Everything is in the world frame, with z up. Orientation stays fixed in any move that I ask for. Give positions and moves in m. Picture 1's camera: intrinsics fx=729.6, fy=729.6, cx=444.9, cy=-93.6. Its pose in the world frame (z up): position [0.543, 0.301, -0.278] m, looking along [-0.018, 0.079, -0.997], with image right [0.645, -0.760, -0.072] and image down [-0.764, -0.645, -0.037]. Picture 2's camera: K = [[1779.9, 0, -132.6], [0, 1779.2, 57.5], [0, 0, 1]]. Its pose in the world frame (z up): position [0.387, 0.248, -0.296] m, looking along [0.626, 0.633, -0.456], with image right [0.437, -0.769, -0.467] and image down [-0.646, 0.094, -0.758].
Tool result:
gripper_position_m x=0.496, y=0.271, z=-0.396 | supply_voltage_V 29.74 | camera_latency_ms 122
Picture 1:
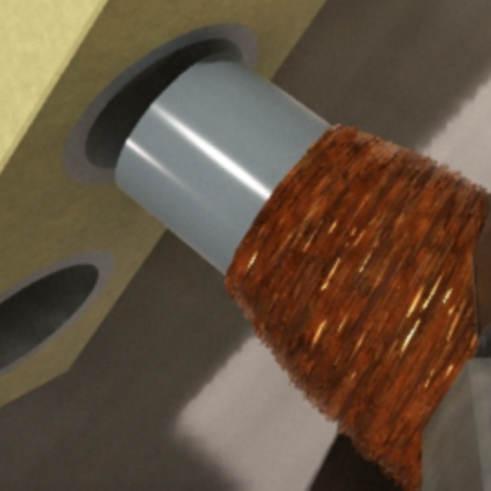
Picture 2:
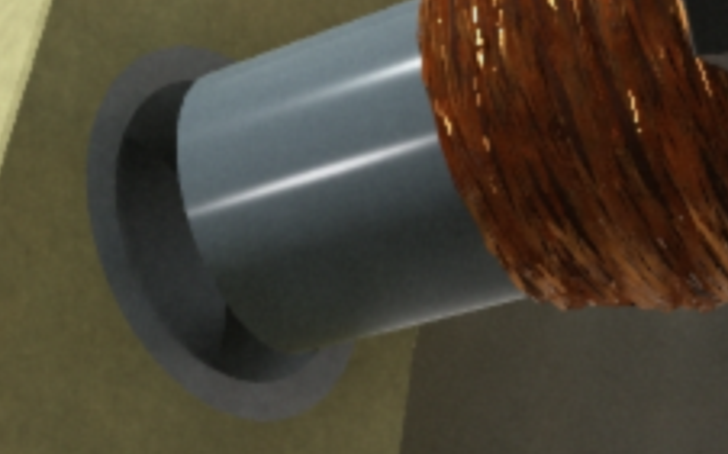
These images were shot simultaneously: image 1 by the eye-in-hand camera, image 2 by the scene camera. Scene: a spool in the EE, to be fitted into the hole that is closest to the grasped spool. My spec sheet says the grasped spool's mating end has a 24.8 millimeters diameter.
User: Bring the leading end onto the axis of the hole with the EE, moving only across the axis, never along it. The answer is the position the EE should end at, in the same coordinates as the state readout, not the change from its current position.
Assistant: x=0.496, y=0.271, z=-0.397

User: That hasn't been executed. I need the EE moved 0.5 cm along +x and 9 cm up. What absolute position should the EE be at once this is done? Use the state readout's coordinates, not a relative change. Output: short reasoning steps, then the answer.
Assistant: Now at x=0.496, y=0.271, z=-0.396
Move by x=0.005, y=0.000, z=0.090
x: 0.496 + 0.005 = 0.501
y: 0.271 + 0.000 = 0.271
z: -0.396 + 0.090 = -0.306
=> x=0.501, y=0.271, z=-0.306
